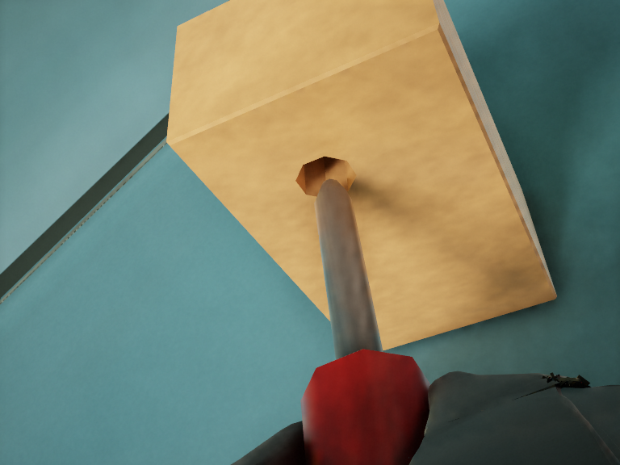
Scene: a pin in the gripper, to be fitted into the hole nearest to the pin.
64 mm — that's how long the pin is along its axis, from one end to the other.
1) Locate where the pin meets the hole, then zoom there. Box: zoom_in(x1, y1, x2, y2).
zoom_in(210, 140, 460, 390)
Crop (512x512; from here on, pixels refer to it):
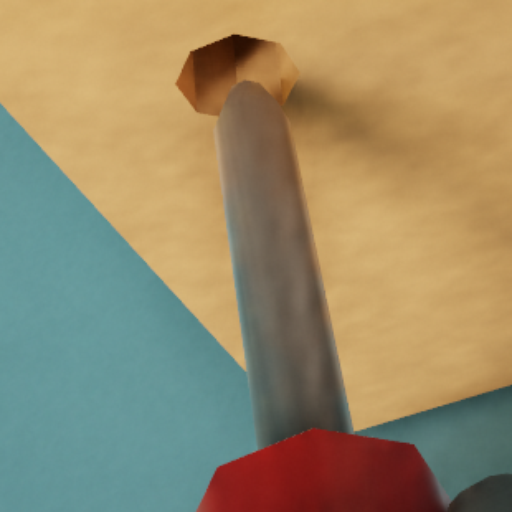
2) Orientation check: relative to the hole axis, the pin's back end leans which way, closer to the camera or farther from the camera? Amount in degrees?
Closer, 11°
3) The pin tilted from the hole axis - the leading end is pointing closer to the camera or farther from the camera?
Farther
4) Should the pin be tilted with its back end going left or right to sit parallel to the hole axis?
Left
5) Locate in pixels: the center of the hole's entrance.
[237, 78]
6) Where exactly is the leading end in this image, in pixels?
[246, 93]
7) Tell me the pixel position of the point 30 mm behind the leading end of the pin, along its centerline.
[299, 401]
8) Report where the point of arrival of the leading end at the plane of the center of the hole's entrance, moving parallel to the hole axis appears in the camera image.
[244, 78]
